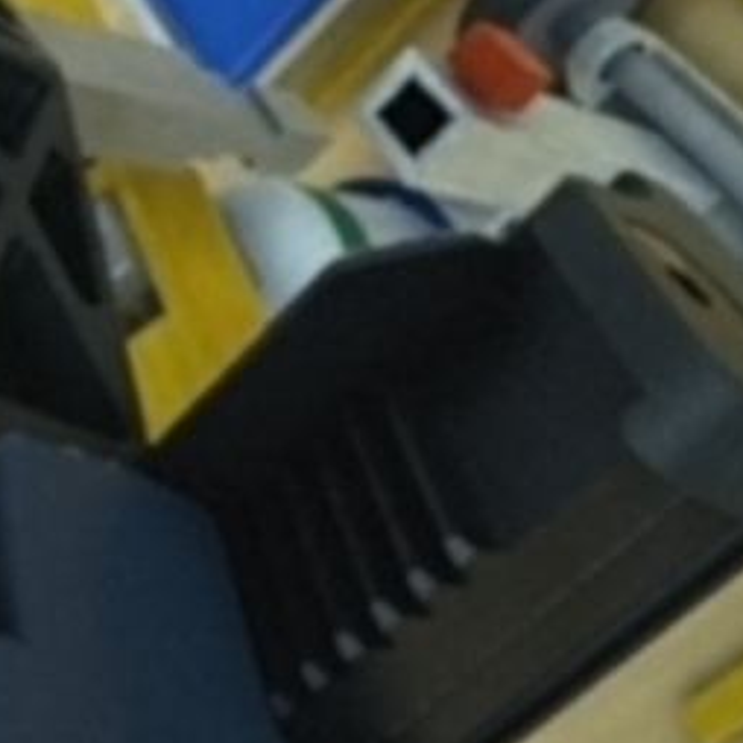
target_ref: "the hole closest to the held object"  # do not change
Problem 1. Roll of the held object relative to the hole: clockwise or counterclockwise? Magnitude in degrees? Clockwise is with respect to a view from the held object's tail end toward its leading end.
0.2° clockwise
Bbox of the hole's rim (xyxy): [366, 68, 453, 164]
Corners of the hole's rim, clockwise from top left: (408, 68), (453, 119), (409, 164), (366, 112)
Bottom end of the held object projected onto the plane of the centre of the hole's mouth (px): (356, 150)
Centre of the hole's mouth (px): (408, 115)
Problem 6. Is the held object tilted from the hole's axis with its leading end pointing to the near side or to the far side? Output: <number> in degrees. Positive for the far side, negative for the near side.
-0.2
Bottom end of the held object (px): (309, 138)
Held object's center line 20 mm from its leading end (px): (228, 120)
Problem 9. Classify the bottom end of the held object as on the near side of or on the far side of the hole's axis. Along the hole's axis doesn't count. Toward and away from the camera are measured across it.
Far side
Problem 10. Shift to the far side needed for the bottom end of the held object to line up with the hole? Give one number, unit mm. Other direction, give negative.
-7.9
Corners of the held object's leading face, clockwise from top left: (309, 104), (338, 141), (308, 173), (281, 135)
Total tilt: 1.0°
